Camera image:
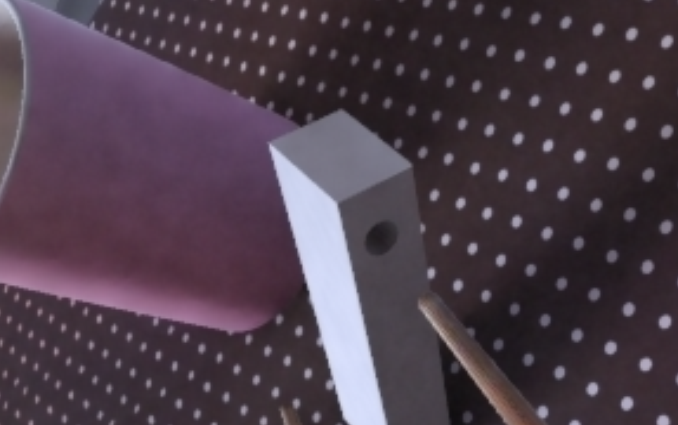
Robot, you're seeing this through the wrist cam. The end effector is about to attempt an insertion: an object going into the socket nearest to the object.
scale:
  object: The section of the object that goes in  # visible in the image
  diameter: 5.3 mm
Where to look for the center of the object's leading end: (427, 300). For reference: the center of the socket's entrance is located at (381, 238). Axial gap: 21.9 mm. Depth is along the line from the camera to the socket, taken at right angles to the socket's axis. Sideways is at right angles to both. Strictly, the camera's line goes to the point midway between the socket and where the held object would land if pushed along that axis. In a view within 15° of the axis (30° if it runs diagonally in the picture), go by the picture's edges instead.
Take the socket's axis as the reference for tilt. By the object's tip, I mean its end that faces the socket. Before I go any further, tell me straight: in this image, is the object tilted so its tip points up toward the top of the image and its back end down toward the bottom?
Yes
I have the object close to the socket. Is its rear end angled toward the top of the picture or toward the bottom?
Bottom
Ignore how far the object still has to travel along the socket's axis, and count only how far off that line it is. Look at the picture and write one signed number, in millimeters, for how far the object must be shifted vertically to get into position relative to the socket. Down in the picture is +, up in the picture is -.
-3.6 mm
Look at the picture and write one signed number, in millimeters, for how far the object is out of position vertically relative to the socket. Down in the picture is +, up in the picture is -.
+3.6 mm
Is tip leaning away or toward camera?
away
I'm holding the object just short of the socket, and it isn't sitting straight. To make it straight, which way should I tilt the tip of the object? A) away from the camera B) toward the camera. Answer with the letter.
B
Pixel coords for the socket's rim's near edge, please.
(370, 228)
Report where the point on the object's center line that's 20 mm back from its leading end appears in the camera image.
(469, 352)
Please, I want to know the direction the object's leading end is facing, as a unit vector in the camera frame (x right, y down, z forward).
[-0.49, -0.63, 0.60]
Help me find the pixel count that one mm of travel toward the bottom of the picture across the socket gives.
4.3
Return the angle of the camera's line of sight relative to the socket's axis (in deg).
45.8
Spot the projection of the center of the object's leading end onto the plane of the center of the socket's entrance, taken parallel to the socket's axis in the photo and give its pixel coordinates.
(374, 252)
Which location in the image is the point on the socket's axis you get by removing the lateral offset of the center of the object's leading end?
(435, 286)
